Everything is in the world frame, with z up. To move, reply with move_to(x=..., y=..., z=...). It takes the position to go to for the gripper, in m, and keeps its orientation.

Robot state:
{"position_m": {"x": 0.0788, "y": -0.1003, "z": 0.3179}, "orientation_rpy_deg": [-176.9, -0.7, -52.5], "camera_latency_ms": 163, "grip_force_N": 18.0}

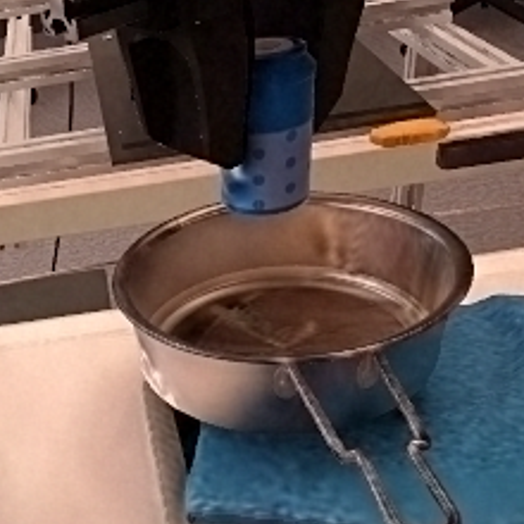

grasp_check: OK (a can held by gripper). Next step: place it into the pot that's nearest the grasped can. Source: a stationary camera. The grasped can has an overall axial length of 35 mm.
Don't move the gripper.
move_to(x=0.0788, y=-0.1003, z=0.3179)
